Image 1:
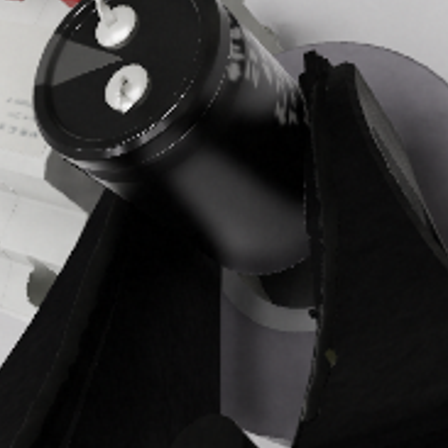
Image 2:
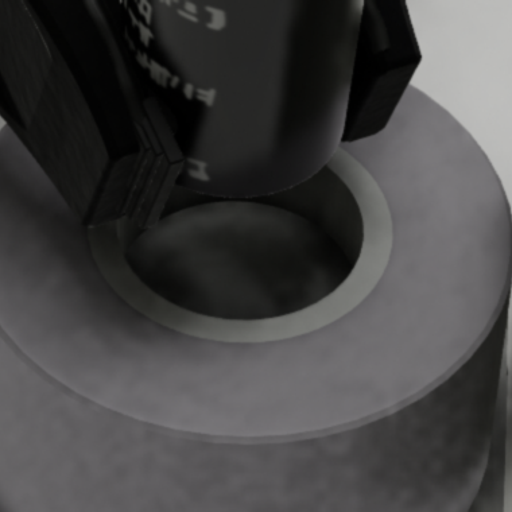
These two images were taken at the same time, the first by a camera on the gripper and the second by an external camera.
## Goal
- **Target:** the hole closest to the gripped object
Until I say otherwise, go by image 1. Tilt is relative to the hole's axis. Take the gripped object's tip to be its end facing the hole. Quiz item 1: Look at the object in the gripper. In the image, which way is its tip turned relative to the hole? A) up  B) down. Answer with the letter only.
B

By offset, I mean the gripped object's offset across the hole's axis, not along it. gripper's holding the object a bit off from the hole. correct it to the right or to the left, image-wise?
to the left

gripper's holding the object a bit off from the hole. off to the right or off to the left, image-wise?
to the right

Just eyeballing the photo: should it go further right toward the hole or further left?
It should go further left.

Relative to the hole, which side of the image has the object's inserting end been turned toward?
Right

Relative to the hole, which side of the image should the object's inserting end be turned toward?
Left

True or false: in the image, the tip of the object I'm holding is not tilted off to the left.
True

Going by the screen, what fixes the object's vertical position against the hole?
Bring it higher

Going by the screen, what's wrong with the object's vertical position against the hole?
It's low

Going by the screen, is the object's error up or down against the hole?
The error is down on the screen.
